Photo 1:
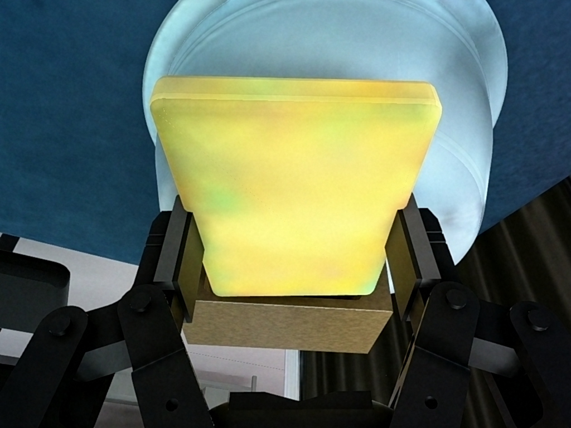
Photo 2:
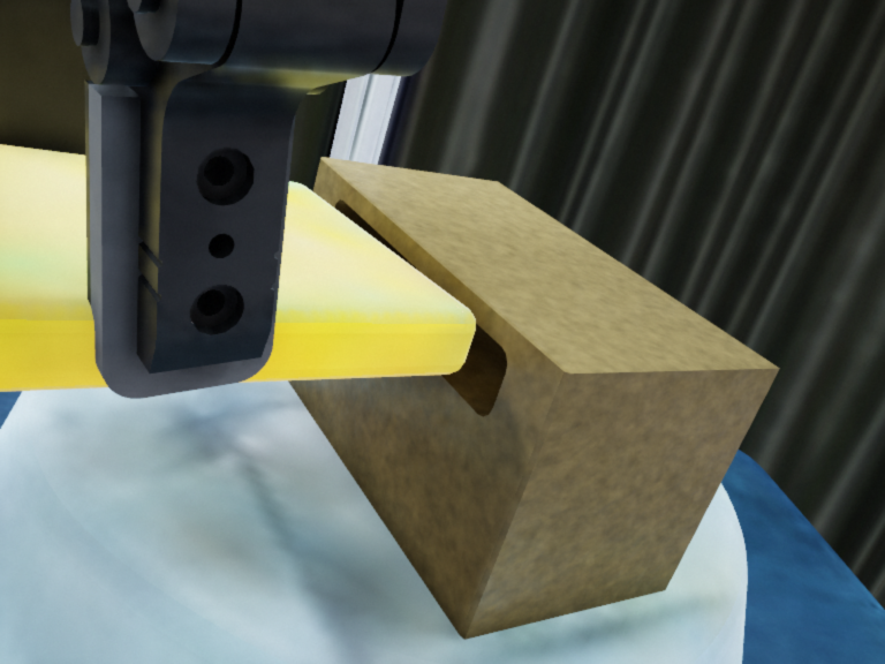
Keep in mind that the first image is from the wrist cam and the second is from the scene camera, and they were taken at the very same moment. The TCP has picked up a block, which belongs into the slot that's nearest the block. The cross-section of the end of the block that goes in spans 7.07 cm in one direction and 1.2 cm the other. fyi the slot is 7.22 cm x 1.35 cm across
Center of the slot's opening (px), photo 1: (283, 282)
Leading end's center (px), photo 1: (292, 285)
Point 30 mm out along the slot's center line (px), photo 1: (287, 246)
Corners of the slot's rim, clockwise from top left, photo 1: (207, 265), (360, 274), (362, 300), (203, 291)
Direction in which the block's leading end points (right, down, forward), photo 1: [0.00, 0.60, 0.80]
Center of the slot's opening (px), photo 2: (401, 293)
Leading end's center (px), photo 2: (376, 266)
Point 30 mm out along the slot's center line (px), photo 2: (259, 287)
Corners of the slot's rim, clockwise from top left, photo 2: (337, 195), (511, 356), (487, 424), (324, 249)
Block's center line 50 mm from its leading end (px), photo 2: (117, 249)
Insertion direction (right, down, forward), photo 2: [0.82, 0.01, 0.57]
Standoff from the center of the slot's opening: 4.9 mm
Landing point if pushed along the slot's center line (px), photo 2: (397, 268)
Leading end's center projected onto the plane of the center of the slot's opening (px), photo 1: (291, 290)
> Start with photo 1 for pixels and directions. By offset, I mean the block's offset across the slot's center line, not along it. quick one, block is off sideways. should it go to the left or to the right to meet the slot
to the left
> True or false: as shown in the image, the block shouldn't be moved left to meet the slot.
False
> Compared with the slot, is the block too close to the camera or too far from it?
Too close
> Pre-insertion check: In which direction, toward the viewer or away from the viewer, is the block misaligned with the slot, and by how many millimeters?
Toward the viewer, 3.4 mm
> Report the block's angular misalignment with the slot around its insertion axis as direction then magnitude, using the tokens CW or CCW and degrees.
CCW 2
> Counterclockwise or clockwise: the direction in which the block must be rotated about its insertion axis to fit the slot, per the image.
clockwise
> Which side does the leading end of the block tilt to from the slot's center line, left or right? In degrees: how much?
Right, 3 degrees
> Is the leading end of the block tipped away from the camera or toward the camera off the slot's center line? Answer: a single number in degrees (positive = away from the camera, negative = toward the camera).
+2
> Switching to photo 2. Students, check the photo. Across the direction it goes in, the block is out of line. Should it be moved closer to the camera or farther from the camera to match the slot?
Closer
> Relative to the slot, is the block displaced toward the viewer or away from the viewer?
Away from the viewer
